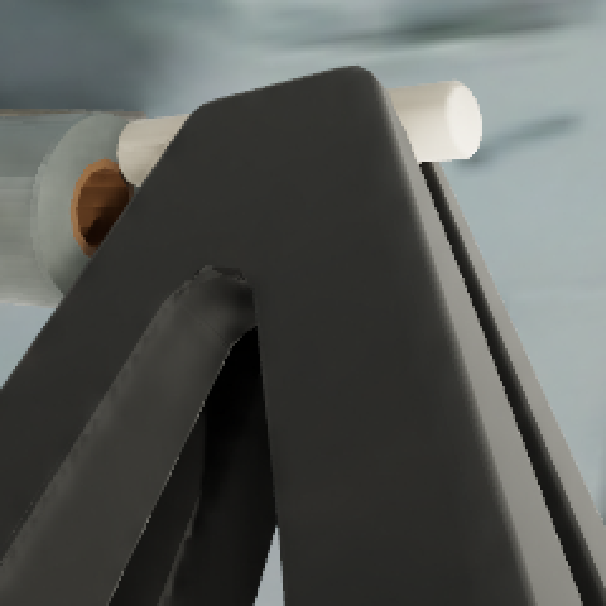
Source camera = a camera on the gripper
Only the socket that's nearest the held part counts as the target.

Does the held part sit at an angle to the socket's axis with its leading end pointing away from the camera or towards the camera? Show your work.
Leading end at (133, 153)
20 mm back along its center line: (359, 129)
If it were straight, that would be at (352, 149)
The difference has a component of 8.0 px away from the camera
At about 8.59 px/mm, that's 8.0 / 8.59 = 0.9 mm
Its tail end leans asin(0.9 / 20) = 3° that way, so its leading end points towards the camera
Answer: towards

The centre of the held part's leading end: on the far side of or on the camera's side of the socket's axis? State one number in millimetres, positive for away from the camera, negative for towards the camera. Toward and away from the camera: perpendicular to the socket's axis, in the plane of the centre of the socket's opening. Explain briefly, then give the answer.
Leading end at (133, 153), socket at (104, 208)
Gap along the axis ≈ 2.9 mm
Pushed straight in, it lands at (106, 153)
Its miss has a component of 0.3 px away from the camera
Scale that way ≈ 9.31 px/mm
Offset = 0.3 / 9.31 = 0.0 mm
Answer: 0.0

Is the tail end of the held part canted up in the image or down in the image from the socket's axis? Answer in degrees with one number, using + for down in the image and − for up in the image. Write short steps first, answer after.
Leading end at (133, 153)
20 mm back along its center line: (359, 129)
If it were straight, that would be at (352, 149)
The difference has a component of 20.9 px up in the image
At about 16.42 px/mm, that's 20.9 / 16.42 = 1.3 mm
Its tail end leans asin(1.3 / 20) = 4° that way, so its leading end points down in the image
Answer: -4

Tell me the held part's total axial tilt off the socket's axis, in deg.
5 deg
